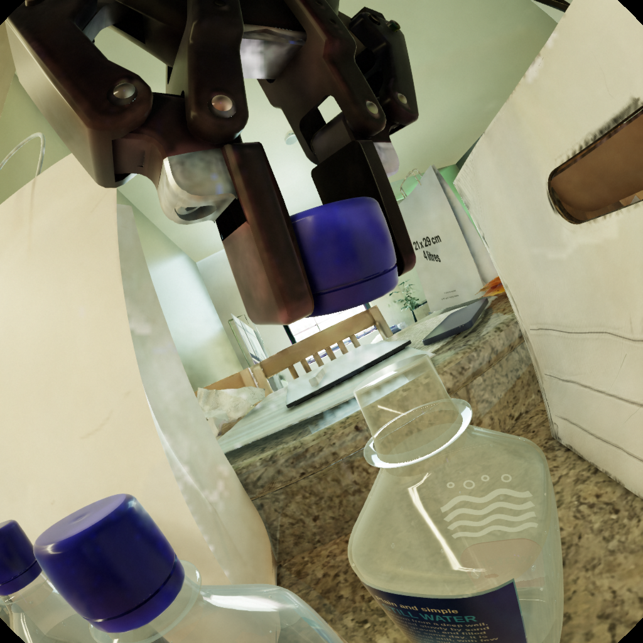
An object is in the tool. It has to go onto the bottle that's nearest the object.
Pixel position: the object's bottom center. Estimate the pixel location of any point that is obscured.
x=343, y=297
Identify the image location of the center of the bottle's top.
x=390, y=373
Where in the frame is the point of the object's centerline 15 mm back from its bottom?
x=325, y=239
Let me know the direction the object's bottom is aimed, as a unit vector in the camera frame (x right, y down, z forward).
[0.29, 0.92, 0.25]
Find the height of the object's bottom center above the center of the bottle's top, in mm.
23.5
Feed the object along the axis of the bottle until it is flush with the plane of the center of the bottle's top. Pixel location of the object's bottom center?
x=385, y=381
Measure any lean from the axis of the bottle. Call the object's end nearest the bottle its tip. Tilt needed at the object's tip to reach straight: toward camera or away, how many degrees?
Toward, 16°
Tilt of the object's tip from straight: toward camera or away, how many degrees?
Away, 16°
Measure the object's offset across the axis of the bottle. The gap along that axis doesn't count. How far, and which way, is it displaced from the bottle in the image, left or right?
2.1 mm left
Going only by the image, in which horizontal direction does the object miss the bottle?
Leftward
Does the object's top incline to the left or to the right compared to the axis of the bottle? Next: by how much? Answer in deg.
11° right
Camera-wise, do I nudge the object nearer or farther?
farther
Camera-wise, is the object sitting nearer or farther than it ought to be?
nearer
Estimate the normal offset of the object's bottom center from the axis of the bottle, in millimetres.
6.7
